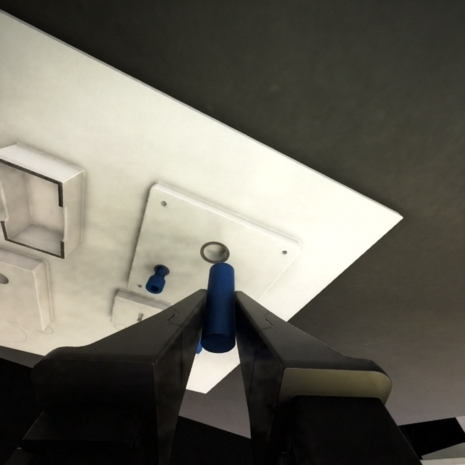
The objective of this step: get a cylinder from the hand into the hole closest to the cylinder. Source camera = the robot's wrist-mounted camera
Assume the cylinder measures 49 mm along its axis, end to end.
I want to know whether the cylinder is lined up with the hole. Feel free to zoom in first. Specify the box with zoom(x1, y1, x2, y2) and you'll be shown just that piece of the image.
zoom(140, 210, 300, 370)
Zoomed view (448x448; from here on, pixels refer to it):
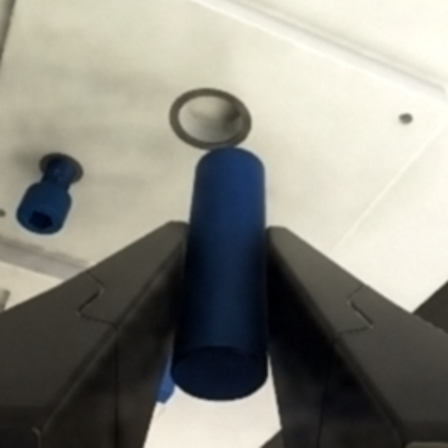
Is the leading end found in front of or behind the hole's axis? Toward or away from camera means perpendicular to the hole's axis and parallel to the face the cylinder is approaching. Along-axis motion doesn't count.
In front
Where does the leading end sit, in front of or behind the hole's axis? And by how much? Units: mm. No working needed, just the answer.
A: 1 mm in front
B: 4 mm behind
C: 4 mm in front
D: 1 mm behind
C
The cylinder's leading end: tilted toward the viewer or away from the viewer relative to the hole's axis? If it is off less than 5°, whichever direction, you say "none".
none
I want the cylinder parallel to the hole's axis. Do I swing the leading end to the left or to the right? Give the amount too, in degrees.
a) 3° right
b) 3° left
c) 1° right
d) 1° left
a
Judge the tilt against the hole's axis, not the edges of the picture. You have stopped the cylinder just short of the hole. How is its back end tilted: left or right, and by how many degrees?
Right, 3°
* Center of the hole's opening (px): (210, 121)
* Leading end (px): (230, 171)
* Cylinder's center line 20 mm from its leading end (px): (226, 239)
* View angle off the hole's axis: 42°
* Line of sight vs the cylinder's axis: 43°
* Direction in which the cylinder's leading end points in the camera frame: [0.00, -0.55, 0.84]
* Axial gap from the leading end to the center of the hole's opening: 21 mm
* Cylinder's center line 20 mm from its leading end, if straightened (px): (220, 242)
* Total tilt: 4°
